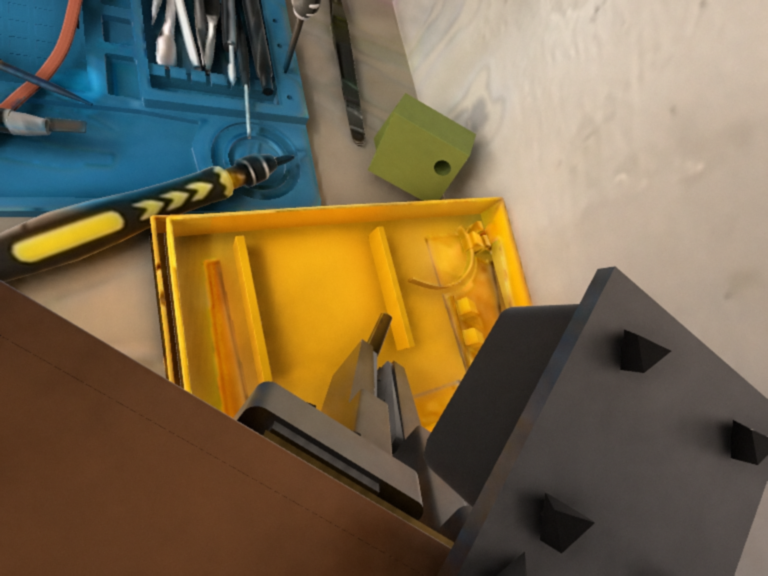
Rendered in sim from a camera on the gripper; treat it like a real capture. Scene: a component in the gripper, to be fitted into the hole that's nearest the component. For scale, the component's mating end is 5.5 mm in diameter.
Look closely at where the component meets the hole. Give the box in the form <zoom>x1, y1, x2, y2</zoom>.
<zoom>310, 100, 620, 410</zoom>
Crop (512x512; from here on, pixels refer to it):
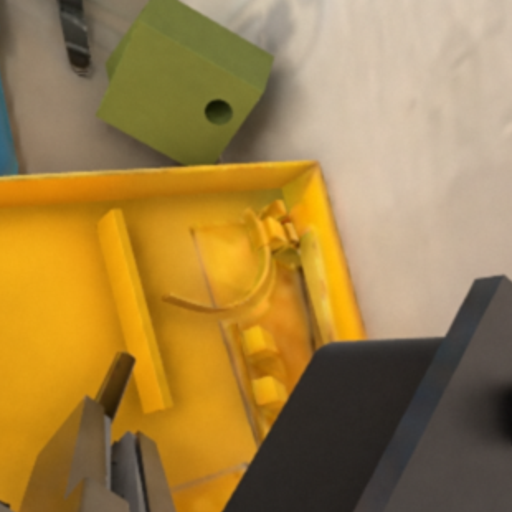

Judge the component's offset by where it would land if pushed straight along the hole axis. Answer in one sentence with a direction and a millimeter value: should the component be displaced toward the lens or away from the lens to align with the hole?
It should be displaced 5.7 mm toward the lens.

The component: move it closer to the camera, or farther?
Closer

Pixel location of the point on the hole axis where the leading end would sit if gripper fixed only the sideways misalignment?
(134,341)

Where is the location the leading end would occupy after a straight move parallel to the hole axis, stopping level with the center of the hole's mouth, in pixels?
(211,127)

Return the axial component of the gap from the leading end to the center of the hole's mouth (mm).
90.5 mm

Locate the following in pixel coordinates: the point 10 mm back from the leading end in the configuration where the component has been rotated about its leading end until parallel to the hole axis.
(113,392)

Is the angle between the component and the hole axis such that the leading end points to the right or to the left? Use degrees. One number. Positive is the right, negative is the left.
2

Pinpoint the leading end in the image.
(126,355)

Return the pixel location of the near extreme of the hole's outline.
(223,100)

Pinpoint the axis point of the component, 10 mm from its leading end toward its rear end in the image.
(109,396)

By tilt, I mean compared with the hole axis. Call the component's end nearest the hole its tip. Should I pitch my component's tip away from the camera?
Yes.

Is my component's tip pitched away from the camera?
No.

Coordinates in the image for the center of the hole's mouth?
(218,112)

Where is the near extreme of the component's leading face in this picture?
(128,351)

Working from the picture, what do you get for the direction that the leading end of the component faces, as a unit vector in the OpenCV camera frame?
[0.37, -0.83, 0.42]
